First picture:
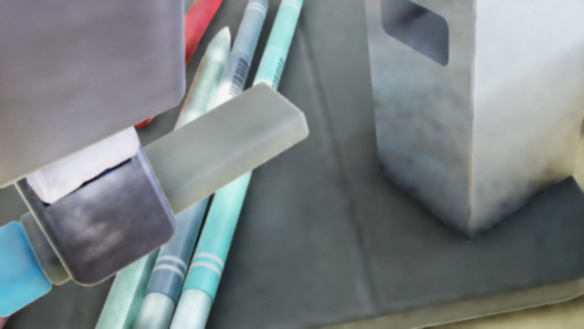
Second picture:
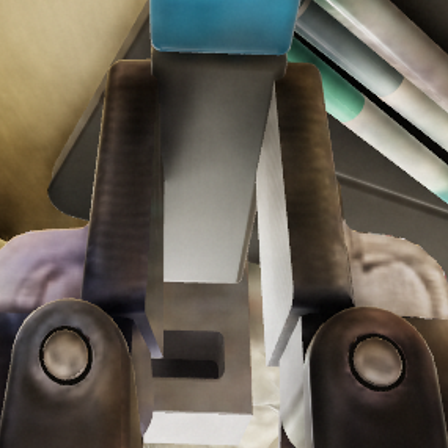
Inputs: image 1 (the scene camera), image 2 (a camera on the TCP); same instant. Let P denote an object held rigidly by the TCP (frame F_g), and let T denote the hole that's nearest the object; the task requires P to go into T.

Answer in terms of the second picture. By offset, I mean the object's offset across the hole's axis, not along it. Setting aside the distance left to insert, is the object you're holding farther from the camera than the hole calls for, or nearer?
Farther

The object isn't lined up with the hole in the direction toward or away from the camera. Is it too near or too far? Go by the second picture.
Too far

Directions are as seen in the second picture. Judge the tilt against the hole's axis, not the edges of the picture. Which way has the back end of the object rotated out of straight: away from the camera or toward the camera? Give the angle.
Away from the camera, 5°

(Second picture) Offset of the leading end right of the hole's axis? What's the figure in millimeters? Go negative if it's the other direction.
3.8

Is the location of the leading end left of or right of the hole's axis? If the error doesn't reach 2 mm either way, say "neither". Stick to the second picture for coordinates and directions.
Right

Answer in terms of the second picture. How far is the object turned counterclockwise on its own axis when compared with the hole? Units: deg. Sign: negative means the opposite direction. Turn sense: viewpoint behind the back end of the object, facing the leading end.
0

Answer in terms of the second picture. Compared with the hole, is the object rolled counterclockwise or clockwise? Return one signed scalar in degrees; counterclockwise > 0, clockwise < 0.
0

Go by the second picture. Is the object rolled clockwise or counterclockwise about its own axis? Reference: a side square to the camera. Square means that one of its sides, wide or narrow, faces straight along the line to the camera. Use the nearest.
Counterclockwise
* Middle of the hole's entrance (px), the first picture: [412, 25]
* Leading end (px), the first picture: [287, 106]
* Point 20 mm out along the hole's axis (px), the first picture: [341, 61]
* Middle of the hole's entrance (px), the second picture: [178, 353]
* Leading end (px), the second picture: [198, 270]
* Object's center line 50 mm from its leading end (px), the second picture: [214, 99]
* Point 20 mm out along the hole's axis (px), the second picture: [178, 325]
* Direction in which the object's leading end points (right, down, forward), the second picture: [-0.03, 0.60, 0.80]
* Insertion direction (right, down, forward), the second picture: [-0.02, 0.53, 0.85]
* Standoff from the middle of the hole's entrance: 33.0 mm
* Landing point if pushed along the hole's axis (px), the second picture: [194, 325]
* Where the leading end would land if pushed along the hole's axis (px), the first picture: [403, 48]
